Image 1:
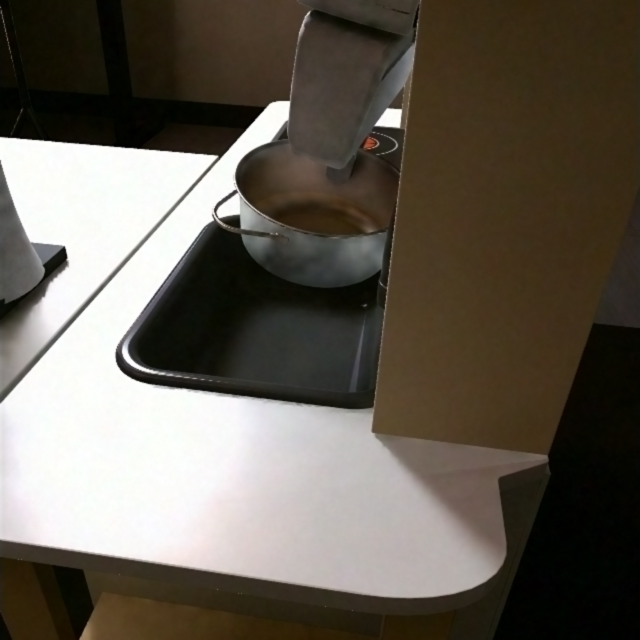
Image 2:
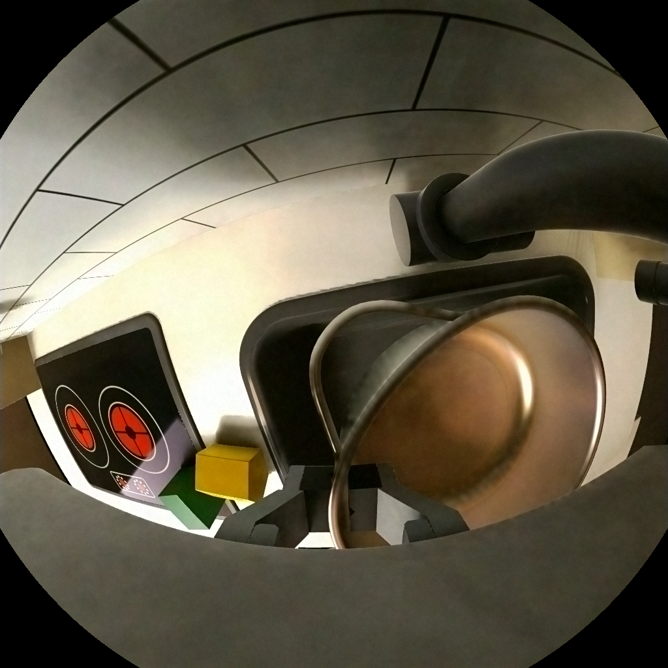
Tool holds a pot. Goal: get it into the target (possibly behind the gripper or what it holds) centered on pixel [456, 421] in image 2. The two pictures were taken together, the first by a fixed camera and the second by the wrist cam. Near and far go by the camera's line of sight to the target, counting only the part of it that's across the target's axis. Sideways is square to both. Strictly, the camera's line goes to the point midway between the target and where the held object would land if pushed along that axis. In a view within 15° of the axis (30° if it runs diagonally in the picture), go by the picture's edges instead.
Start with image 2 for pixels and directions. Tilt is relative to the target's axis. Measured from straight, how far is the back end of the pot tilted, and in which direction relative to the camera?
3°, toward the camera
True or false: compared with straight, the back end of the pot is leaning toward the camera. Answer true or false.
true
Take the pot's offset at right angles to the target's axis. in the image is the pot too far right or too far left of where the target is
too far left
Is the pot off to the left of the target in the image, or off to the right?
It's off to the left.
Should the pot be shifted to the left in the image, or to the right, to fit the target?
It should be shifted to the right.
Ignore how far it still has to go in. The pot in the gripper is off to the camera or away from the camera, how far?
To the camera, 22 mm.
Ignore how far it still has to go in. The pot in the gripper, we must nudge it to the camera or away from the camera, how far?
Away from the camera, 22 mm.
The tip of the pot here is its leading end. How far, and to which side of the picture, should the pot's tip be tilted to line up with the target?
12° to the right
